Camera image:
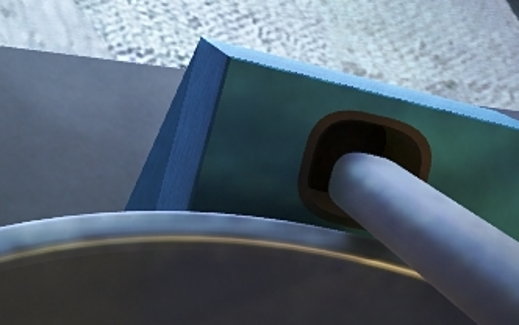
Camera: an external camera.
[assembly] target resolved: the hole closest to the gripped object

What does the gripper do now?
It's lined up and straight, so slide it straight in.

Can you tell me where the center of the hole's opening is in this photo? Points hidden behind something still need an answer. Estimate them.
(364, 171)

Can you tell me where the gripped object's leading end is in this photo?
(364, 182)

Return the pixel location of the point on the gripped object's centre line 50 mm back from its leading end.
(460, 266)

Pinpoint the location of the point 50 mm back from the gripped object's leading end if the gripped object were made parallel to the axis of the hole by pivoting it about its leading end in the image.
(460, 258)

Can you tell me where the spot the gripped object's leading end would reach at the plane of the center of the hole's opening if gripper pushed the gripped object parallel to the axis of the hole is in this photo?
(363, 181)
